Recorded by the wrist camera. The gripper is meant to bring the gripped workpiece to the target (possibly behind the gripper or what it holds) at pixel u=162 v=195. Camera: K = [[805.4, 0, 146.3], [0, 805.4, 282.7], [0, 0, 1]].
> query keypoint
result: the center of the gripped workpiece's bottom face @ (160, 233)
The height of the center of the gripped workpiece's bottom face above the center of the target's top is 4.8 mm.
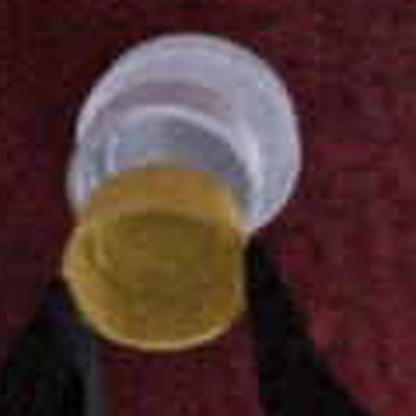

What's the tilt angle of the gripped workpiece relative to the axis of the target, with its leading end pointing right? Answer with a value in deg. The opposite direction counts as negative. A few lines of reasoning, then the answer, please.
Leading end at (160, 233)
10 mm back along its center line: (158, 268)
If it were straight, that would be at (152, 267)
The difference has a component of 6.3 px right
At about 5.95 px/mm, that's 6.3 / 5.95 = 1.1 mm
Its back end leans asin(1.1 / 10) = 6° that way, so its leading end points left
So: -6

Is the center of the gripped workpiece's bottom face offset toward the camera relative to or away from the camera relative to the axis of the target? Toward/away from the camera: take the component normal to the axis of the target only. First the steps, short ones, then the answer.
Leading end at (160, 233), target at (162, 195)
Gap along the axis ≈ 4.8 mm
Pushed straight on, it lands at (164, 218)
Its miss has a component of 22.2 px away from the camera
Scale that way ≈ 4.64 px/mm
Offset = 22.2 / 4.64 = 4.8 mm
So: away
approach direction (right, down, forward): [0.15, -0.61, 0.77]
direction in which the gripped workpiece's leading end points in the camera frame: [0.05, -0.64, 0.77]
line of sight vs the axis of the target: 33°
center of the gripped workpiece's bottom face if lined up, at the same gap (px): (158, 210)
